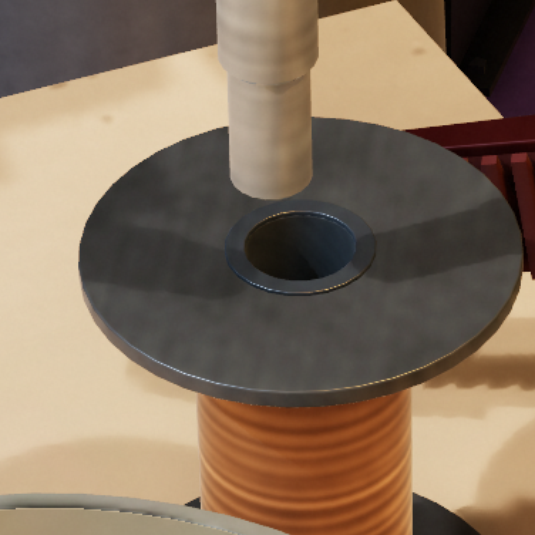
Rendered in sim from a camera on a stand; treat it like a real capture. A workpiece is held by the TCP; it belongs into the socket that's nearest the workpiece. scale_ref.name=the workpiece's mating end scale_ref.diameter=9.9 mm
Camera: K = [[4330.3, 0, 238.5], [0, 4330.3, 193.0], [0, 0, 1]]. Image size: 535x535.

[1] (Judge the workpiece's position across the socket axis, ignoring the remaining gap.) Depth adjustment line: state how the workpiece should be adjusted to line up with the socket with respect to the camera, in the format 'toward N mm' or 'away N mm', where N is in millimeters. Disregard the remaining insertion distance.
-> away 7.6 mm

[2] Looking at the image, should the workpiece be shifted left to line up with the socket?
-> No

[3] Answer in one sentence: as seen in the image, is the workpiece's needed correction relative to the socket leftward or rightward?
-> Its needed correction is rightward.

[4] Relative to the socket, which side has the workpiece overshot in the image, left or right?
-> Left
